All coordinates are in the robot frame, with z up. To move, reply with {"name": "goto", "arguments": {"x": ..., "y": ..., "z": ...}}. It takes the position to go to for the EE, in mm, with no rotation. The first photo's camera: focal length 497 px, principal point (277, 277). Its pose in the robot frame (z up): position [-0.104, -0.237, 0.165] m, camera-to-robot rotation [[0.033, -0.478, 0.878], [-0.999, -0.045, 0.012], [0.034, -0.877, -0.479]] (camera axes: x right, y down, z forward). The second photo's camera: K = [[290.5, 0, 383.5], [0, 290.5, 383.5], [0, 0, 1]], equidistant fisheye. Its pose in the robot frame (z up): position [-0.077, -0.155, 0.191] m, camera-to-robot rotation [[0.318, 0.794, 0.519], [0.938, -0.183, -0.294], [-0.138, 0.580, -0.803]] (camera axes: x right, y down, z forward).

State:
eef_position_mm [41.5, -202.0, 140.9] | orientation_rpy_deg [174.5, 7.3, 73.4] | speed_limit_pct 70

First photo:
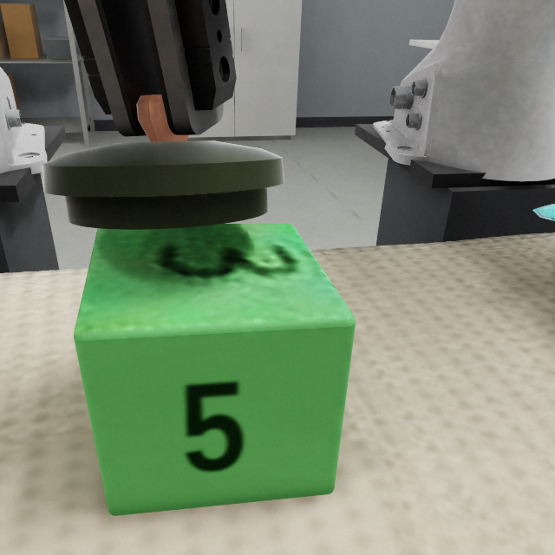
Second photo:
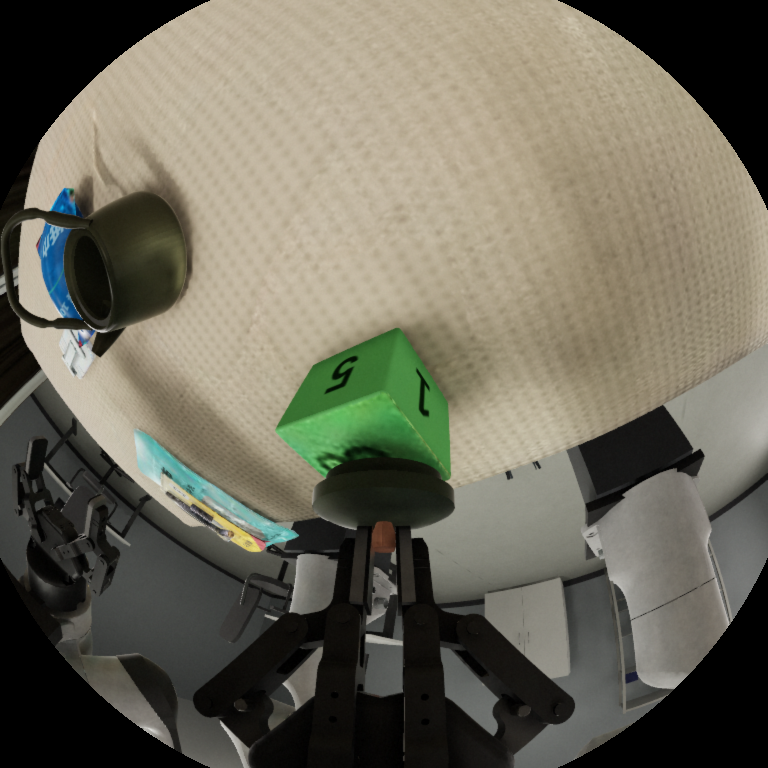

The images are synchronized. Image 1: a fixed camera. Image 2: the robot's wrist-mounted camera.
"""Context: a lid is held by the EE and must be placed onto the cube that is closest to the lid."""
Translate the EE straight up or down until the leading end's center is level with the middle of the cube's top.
{"name": "goto", "arguments": {"x": 41.5, "y": -202.0, "z": 128.7}}
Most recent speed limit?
70%
